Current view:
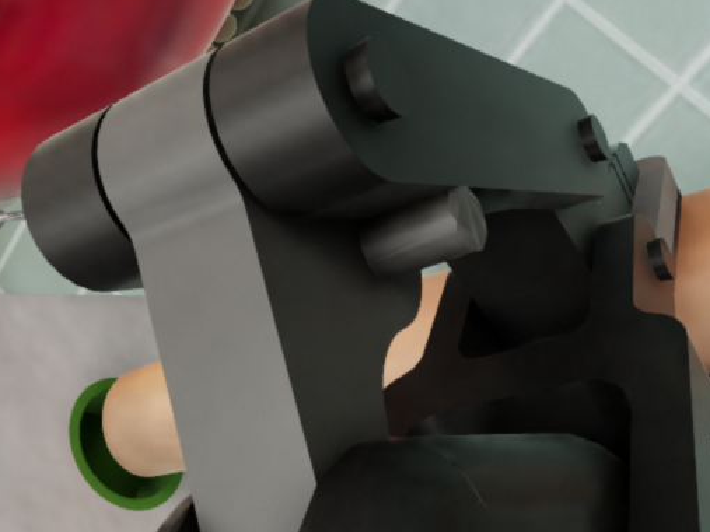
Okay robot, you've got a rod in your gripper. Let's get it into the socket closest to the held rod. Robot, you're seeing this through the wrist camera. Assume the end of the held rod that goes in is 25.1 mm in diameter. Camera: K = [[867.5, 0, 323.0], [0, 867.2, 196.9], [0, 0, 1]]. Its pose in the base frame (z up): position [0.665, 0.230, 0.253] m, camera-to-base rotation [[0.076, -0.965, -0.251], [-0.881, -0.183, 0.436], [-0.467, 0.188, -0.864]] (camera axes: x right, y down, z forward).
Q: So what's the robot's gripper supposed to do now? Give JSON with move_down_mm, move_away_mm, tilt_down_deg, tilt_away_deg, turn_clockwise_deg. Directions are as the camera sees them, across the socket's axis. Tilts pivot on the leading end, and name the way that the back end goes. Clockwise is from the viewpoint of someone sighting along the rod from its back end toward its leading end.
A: {"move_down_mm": 2.4, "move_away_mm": -1.1, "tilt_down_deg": -14, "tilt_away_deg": 1, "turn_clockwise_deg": 0}

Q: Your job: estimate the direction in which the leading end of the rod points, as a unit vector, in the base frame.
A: [-0.49, 0.87, -0.01]

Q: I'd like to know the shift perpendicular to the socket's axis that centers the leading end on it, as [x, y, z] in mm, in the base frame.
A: [-1.8, -1.7, 1.0]

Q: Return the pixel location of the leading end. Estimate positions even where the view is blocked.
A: (137, 423)

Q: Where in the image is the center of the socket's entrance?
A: (129, 441)

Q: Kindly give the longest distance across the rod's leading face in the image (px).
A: 102

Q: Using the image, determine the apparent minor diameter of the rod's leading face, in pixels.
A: 75

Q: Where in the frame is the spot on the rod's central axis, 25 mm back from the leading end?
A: (215, 404)

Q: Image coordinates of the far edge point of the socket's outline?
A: (165, 417)

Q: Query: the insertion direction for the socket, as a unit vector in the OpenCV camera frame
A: [-0.70, 0.52, 0.49]

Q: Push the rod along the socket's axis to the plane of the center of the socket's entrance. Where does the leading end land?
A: (127, 430)
